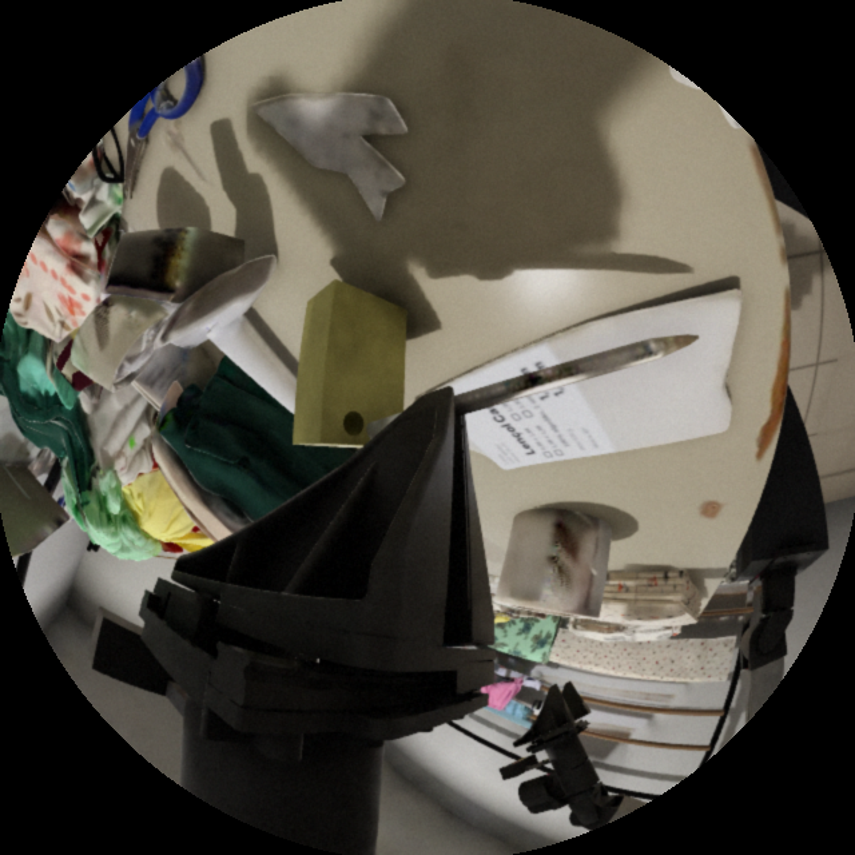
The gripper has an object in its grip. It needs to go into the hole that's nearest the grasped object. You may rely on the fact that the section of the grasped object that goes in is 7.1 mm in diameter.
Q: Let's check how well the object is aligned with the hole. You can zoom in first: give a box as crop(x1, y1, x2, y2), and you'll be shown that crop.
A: crop(280, 370, 420, 510)
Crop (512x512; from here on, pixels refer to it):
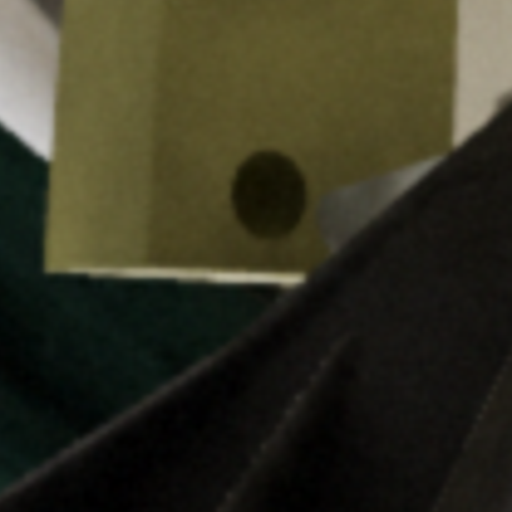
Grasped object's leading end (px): [337, 224]
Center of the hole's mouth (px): [269, 195]
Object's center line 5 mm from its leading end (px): [374, 212]
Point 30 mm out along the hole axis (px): [452, 173]

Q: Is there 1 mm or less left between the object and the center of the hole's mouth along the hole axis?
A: No
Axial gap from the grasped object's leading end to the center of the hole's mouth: 9.8 mm
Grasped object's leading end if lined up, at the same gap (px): [321, 188]
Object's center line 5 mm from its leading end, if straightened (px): [366, 221]
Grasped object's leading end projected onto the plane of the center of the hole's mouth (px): [284, 228]

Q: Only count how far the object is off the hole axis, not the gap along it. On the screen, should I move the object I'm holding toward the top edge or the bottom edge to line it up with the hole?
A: top

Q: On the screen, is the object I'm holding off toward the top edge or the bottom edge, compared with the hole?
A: bottom

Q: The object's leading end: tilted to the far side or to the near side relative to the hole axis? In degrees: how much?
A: Hard to tell from this view: somewhere between 36° to the near side and 6° to the near side. A closer look or another angle would help.

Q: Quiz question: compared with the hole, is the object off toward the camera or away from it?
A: Away from it

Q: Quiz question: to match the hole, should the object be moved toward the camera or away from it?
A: Toward it
